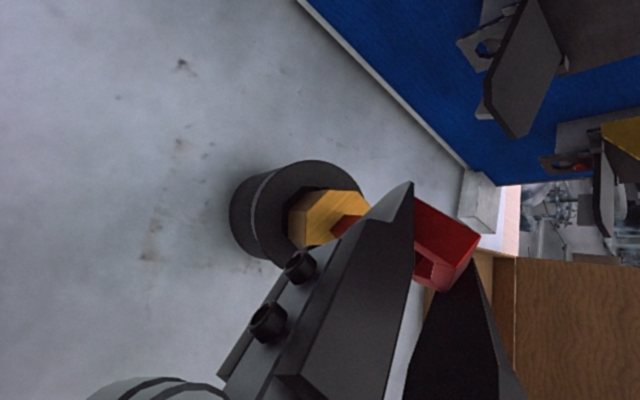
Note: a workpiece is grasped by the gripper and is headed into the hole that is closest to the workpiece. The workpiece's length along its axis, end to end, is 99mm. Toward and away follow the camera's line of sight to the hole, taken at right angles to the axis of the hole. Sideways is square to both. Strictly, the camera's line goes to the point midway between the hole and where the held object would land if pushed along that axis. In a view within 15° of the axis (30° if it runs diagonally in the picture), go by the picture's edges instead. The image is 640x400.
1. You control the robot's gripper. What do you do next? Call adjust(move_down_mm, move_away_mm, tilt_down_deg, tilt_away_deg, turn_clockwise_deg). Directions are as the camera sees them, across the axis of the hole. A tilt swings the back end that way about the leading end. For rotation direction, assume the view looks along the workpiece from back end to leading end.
adjust(-1.9, -3.0, 4, -2, 0)
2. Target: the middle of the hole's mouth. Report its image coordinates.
(314, 218)
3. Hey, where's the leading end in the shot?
(318, 224)
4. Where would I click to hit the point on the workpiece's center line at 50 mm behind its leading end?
(363, 232)
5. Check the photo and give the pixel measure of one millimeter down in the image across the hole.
1.9
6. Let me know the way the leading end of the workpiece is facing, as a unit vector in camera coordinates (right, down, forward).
[-0.33, 0.02, 0.94]
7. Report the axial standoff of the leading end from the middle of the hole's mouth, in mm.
1.8 mm
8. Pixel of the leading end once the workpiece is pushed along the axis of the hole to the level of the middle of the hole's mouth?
(317, 224)
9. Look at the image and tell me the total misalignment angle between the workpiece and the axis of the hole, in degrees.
4°
